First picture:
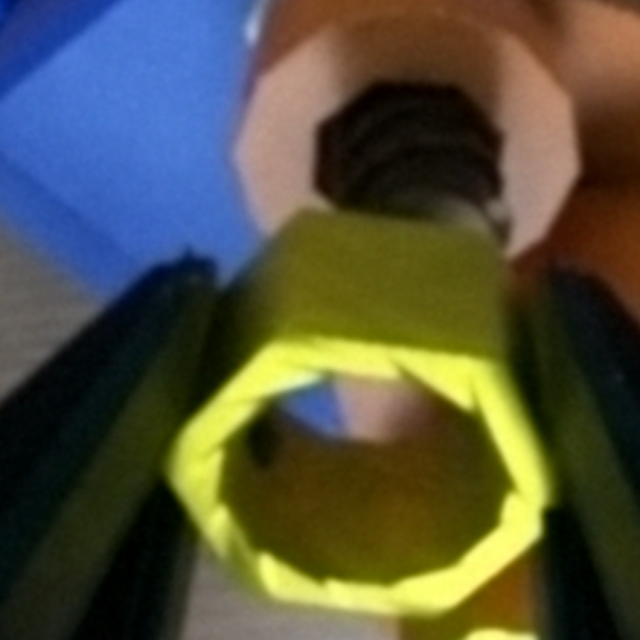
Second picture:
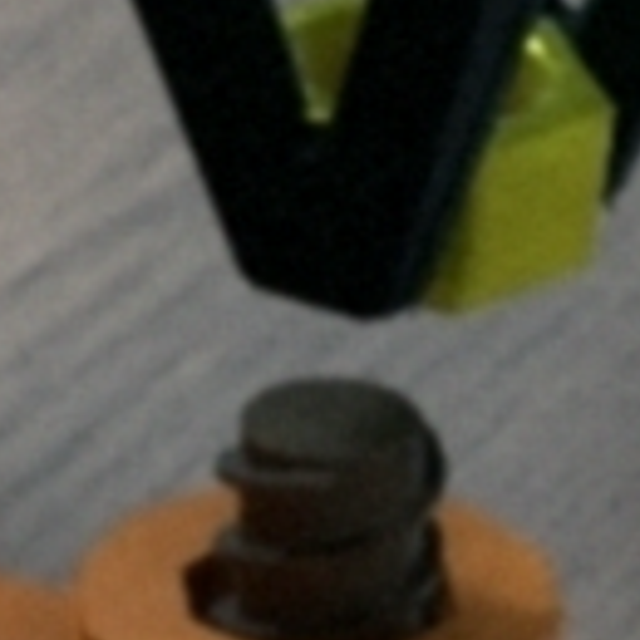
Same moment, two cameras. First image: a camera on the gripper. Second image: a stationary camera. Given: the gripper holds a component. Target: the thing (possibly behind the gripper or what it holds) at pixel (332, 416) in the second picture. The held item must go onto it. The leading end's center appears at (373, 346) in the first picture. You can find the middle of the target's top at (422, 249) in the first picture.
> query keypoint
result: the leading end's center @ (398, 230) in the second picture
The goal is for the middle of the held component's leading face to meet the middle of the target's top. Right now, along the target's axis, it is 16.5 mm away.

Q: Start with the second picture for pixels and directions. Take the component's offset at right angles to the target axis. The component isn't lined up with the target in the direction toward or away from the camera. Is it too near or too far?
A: Too far
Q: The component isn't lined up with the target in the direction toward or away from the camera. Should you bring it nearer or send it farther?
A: Nearer
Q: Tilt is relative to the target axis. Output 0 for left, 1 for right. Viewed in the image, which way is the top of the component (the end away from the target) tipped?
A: 1
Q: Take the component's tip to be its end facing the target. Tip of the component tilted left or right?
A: Left
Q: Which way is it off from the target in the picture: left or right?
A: Right
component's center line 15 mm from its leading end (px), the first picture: (364, 475)
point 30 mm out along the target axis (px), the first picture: (441, 487)
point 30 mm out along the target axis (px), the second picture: (343, 103)
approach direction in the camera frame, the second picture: [-0.03, 0.90, 0.44]
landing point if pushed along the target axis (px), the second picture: (392, 401)
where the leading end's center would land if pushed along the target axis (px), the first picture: (371, 232)
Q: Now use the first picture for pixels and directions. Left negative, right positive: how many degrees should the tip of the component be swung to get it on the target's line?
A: -3°
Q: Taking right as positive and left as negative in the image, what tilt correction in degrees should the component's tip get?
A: -3°
